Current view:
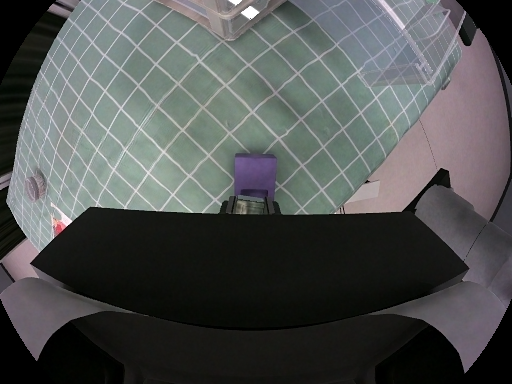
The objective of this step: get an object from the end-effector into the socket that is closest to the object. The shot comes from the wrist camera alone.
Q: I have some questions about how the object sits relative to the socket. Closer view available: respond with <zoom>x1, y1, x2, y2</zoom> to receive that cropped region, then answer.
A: <zoom>190, 170, 290, 270</zoom>
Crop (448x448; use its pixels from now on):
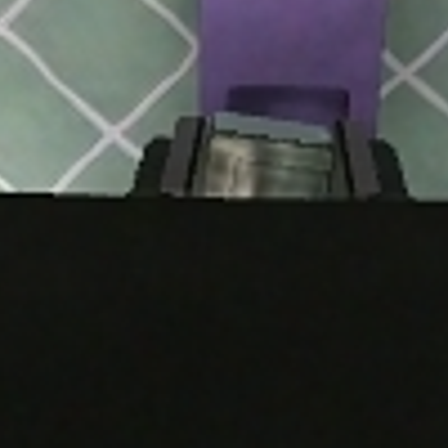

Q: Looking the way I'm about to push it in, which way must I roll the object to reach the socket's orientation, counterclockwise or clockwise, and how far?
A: Counterclockwise, 8°.

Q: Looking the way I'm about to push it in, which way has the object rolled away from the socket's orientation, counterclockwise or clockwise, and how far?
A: Clockwise, 8°.

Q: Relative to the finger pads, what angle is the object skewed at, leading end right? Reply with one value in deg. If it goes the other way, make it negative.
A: -2
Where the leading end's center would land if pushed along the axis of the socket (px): (262, 140)

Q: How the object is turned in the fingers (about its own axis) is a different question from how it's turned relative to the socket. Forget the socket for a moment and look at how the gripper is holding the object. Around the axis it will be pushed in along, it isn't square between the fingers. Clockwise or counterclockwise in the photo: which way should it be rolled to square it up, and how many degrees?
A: counterclockwise, 8 degrees
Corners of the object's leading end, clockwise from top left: (210, 108), (330, 125), (315, 206), (198, 190)
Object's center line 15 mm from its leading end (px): (265, 177)

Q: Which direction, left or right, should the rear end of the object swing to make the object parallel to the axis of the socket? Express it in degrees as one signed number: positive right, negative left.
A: -1
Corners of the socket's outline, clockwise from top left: (226, 85), (350, 87), (344, 169), (225, 168)
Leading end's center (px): (263, 158)

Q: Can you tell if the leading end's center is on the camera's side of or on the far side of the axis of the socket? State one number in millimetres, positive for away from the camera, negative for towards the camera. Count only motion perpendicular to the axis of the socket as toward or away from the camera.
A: 3

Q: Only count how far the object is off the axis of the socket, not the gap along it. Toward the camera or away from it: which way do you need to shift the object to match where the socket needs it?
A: Toward

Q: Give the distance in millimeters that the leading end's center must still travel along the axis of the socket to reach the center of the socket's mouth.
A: Can't tell exactly from this far: roughly 7 to 31 mm. A closer look would help.

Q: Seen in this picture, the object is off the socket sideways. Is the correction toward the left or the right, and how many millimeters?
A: Toward the right, 7 mm

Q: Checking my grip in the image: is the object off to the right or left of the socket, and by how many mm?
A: Left, 7 mm
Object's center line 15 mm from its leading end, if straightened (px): (265, 184)
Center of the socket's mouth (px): (286, 128)
